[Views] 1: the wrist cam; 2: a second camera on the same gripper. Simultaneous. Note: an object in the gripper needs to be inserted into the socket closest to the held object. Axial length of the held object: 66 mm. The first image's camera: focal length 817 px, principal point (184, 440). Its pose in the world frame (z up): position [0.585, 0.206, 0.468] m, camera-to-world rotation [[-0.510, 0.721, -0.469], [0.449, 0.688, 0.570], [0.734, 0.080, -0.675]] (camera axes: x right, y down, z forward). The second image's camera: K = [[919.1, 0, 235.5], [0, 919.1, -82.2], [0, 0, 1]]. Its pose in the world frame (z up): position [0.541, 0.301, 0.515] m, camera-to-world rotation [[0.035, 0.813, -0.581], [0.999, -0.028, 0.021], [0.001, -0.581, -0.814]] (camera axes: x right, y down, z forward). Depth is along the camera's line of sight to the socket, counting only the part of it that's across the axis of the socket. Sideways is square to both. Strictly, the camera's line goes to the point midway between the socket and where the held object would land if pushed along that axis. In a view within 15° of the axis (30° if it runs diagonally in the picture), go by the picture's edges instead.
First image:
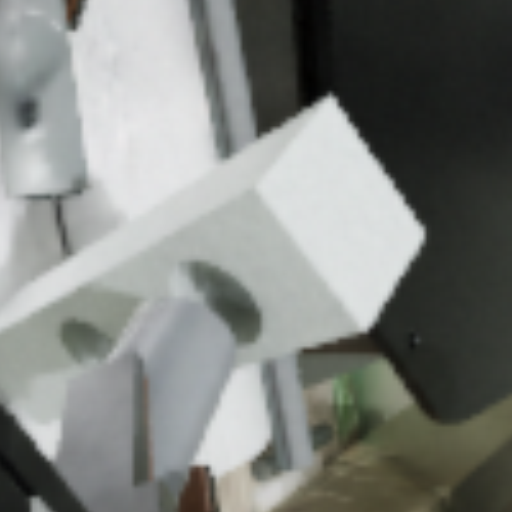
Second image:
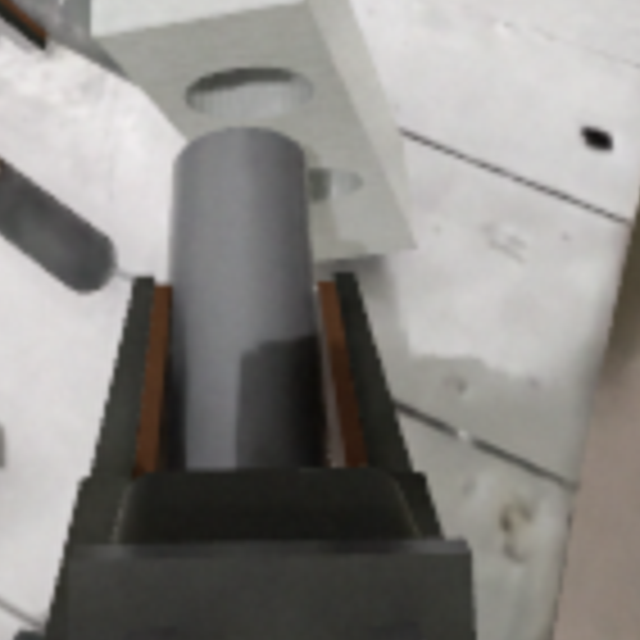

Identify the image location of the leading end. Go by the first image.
(184, 341)
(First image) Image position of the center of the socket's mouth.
(215, 304)
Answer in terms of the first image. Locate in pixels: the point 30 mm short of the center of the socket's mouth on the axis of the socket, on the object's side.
(155, 383)
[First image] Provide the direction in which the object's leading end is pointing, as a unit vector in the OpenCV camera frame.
[0.30, -0.71, 0.64]
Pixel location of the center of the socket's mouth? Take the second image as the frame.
(249, 94)
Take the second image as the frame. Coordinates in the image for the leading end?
(239, 166)
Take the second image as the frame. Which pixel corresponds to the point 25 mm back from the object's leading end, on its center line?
(243, 278)
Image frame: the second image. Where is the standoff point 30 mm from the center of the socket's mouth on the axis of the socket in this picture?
(255, 230)
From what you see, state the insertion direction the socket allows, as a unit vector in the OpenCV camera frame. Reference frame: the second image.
[-0.04, -0.81, 0.58]
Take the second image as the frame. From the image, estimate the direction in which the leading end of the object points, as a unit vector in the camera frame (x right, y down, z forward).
[-0.02, -0.63, 0.78]
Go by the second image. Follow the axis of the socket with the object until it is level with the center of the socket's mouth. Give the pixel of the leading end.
(236, 89)
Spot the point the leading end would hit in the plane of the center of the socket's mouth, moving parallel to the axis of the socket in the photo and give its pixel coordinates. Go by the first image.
(219, 295)
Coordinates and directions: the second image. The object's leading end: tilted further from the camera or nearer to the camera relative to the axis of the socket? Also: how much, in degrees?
15° further
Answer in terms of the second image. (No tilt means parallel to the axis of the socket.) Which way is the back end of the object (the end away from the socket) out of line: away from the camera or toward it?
Toward it
